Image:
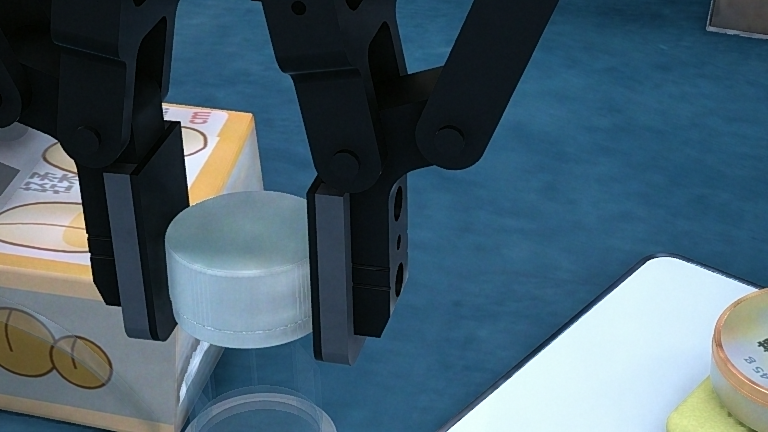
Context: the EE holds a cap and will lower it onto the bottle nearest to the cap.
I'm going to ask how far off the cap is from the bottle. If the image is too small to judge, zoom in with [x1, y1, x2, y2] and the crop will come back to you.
[50, 122, 360, 432]
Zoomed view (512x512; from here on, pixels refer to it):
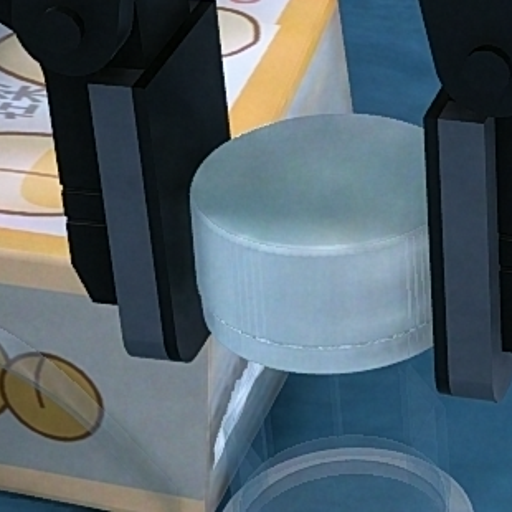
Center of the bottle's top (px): [334, 416]
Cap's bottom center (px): [336, 300]
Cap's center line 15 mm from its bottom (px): [328, 188]
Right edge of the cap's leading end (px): [468, 290]
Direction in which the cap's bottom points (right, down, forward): [0.02, 0.87, 0.50]
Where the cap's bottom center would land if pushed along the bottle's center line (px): [345, 397]
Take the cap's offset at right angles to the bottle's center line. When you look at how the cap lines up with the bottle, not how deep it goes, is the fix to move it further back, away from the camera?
No
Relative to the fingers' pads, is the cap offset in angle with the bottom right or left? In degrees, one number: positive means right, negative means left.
-1
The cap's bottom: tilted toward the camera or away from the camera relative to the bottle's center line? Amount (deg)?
Toward, 3°
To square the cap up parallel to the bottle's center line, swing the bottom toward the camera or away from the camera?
Away
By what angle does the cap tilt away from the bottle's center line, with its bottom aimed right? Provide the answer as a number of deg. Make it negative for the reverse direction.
-1
